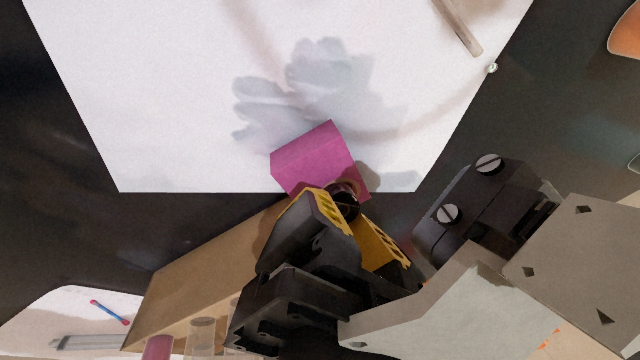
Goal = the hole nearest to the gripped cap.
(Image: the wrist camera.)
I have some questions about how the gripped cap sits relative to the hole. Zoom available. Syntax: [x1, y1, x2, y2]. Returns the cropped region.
[280, 150, 380, 250]
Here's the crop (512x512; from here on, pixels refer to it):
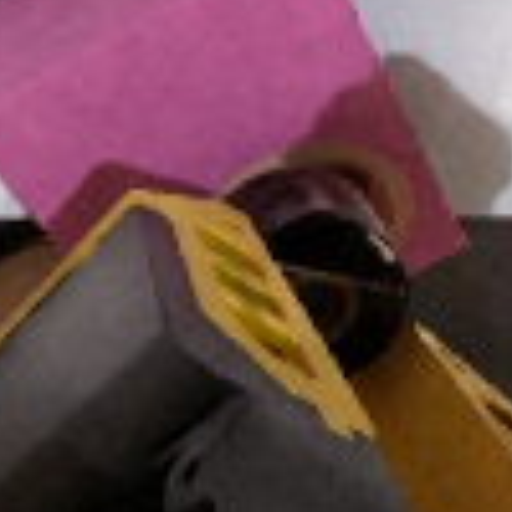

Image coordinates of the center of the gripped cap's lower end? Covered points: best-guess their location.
(289, 248)

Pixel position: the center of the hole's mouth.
(306, 232)

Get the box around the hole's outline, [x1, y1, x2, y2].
[217, 161, 392, 297]

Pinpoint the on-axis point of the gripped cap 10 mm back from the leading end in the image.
(301, 277)

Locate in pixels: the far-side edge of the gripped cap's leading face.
(318, 319)

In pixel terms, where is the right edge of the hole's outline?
(391, 199)

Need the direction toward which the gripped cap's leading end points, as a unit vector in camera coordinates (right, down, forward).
[-0.13, -0.38, 0.91]

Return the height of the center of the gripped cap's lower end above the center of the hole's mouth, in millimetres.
4.6

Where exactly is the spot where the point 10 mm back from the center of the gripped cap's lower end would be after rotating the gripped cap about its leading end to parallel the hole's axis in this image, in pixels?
(305, 290)

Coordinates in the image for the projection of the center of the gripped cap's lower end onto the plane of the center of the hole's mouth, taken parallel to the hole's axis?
(282, 231)

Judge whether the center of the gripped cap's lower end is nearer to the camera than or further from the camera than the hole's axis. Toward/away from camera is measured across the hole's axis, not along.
Nearer

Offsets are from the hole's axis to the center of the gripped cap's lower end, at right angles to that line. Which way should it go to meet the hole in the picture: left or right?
Right

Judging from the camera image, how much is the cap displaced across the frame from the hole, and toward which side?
3.7 mm toward the left

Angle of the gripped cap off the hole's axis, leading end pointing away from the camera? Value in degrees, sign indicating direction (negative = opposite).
+15.9

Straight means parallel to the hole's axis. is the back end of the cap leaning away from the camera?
no
